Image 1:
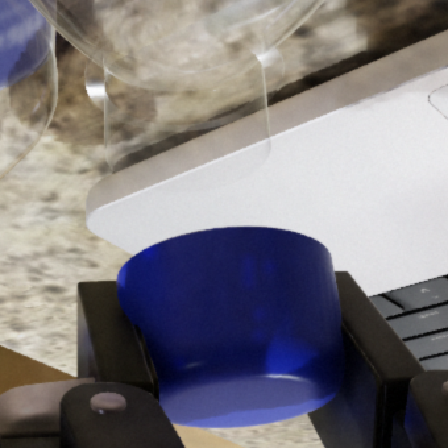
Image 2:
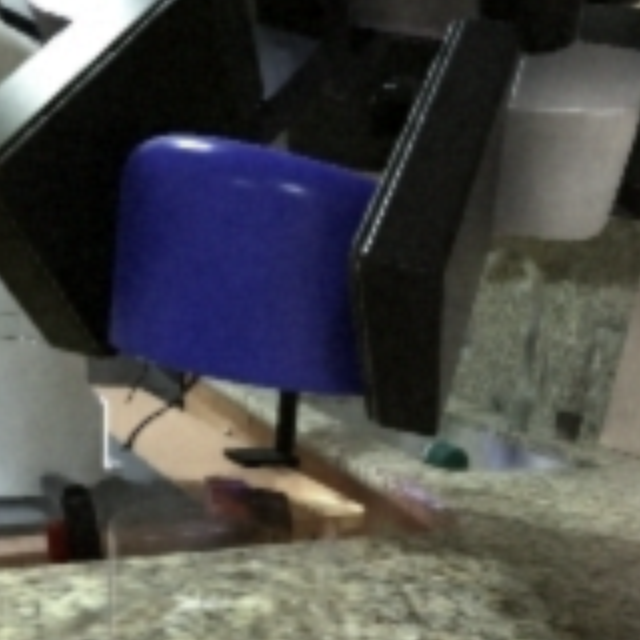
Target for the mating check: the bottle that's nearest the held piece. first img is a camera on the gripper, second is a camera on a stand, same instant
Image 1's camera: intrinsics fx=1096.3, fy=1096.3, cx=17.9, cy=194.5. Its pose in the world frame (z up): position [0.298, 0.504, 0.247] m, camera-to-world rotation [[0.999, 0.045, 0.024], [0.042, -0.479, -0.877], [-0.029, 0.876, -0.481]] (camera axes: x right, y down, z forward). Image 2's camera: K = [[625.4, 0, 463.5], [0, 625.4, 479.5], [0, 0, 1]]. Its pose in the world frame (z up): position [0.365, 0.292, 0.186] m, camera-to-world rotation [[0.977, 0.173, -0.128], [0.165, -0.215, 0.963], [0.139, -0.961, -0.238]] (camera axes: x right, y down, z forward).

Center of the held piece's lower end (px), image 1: (222, 272)
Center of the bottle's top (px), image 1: (187, 152)
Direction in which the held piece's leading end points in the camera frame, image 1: [-0.03, -0.88, 0.47]
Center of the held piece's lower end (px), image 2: (269, 366)
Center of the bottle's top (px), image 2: (228, 522)
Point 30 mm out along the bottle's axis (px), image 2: (241, 265)
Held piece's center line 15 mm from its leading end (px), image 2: (286, 225)
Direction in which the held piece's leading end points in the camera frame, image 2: [-0.19, 0.95, 0.25]
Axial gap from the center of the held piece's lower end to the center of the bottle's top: 20 mm
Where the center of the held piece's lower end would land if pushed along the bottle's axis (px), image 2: (259, 531)
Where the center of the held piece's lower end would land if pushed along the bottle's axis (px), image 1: (214, 156)
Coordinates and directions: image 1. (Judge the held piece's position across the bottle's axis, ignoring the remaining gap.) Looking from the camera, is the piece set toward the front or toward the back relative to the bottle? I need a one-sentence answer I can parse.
It is set toward the back.
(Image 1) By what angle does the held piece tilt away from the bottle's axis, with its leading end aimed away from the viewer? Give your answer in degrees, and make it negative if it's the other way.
-1.1
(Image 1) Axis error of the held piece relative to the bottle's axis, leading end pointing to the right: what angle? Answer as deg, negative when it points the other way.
-3.2
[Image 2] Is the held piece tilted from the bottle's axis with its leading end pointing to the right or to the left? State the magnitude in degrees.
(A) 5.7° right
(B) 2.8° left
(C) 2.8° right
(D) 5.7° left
B
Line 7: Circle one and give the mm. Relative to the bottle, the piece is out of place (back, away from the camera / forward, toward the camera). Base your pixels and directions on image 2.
Forward, toward the camera, 3 mm
